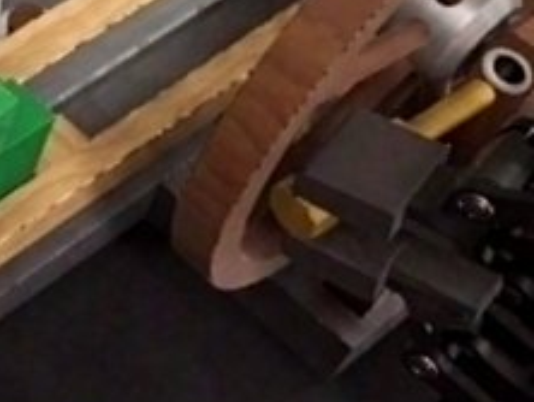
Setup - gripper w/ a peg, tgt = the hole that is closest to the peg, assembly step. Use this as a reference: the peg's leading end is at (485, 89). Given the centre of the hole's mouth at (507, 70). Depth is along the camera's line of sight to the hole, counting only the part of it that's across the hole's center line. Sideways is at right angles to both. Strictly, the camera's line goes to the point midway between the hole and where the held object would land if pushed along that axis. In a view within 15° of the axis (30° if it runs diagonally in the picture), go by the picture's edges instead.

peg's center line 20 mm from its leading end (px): (402, 142)
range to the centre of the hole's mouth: 33.4 cm
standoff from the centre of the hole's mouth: 7.2 mm
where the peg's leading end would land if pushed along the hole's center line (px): (509, 71)
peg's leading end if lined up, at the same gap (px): (483, 89)
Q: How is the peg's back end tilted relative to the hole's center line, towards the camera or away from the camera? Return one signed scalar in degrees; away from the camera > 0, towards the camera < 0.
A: 8
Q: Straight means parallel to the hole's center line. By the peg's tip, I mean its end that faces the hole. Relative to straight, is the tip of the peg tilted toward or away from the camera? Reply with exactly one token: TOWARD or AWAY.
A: TOWARD
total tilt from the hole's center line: 9°
